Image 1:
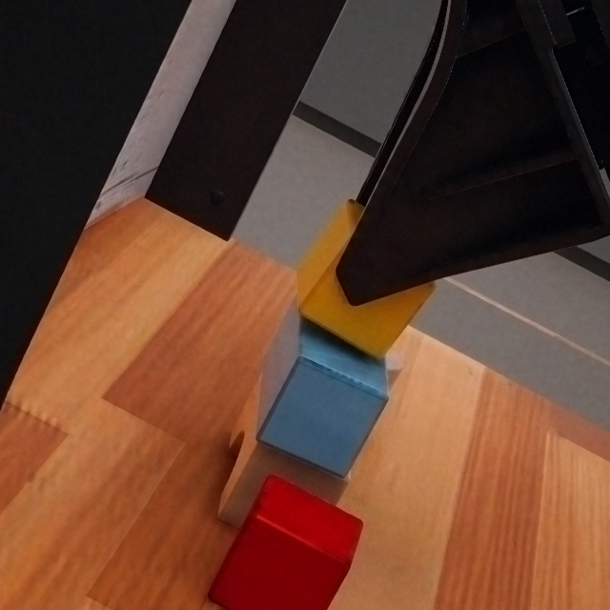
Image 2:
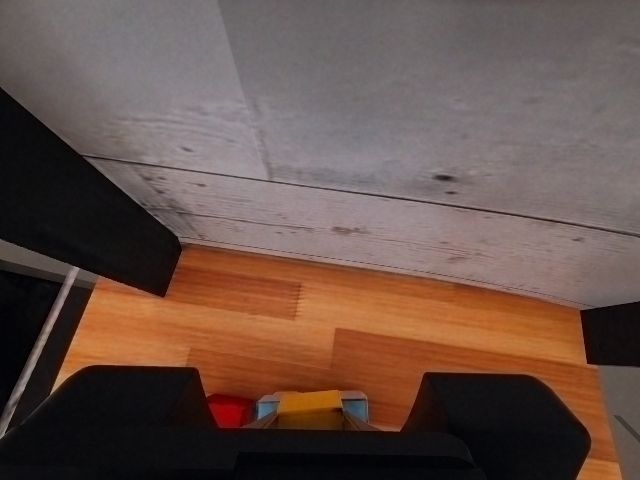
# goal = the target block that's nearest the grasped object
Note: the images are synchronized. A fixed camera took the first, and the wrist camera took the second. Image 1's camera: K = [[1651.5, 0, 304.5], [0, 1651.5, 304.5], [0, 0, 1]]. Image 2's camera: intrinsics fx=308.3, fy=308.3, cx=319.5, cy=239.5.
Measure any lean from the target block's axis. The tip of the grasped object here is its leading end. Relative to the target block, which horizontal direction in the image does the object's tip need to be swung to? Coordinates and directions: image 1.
Right
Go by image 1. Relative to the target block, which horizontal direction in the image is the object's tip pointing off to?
Left
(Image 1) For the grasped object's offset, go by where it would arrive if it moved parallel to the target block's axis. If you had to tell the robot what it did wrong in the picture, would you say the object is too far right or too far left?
I'd say it's too far left.
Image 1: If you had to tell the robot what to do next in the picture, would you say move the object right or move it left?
I'd say move it right.
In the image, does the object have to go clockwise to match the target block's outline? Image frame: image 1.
Yes.
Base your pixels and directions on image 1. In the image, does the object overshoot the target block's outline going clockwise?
No.
